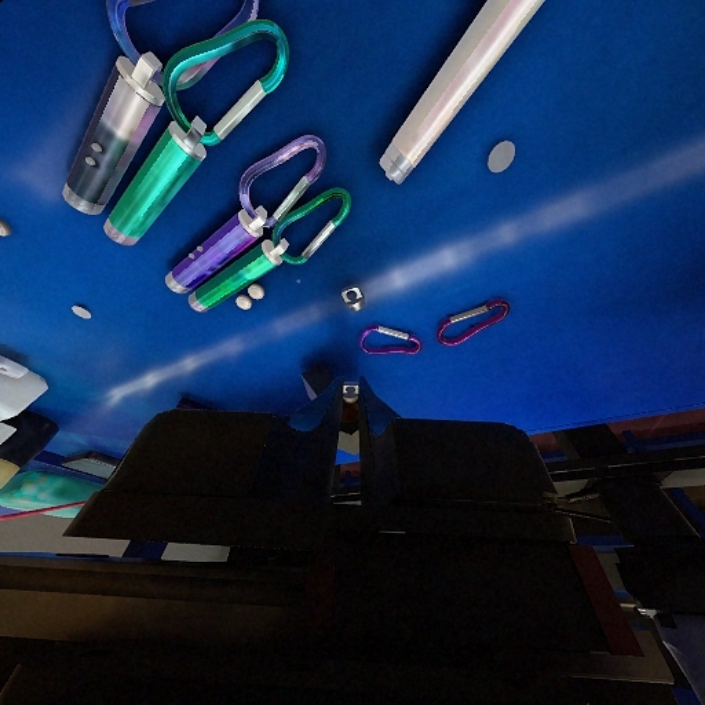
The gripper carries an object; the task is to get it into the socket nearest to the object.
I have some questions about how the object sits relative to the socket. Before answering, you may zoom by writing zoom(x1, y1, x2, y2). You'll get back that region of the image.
zoom(300, 310, 440, 450)
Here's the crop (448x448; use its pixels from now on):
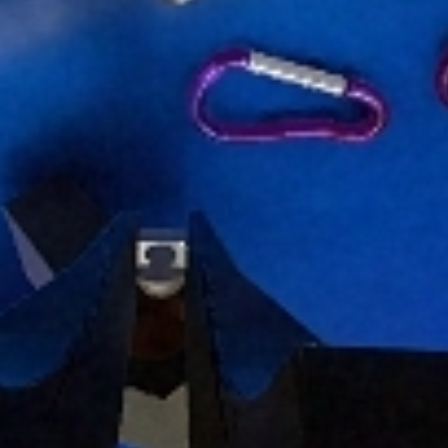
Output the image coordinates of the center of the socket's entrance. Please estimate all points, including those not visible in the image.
[153, 322]
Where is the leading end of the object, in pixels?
[160, 278]
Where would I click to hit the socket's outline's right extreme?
[189, 316]
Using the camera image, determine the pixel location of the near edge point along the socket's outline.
[158, 355]
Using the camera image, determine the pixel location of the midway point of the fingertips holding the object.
[161, 203]
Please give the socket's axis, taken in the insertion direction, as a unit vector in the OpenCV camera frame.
[0.08, 0.71, 0.70]
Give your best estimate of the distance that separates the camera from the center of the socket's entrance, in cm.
16.2 cm
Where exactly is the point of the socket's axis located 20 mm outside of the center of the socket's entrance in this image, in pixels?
[144, 266]
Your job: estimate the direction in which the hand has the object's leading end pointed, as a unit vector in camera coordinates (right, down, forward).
[-0.01, 0.78, 0.63]
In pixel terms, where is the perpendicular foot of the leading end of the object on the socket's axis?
[151, 309]
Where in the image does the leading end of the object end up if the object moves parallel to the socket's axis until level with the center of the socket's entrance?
[162, 292]
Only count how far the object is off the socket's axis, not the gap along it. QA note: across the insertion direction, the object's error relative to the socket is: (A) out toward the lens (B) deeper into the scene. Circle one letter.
B
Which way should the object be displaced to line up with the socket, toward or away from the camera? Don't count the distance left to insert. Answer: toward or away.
toward
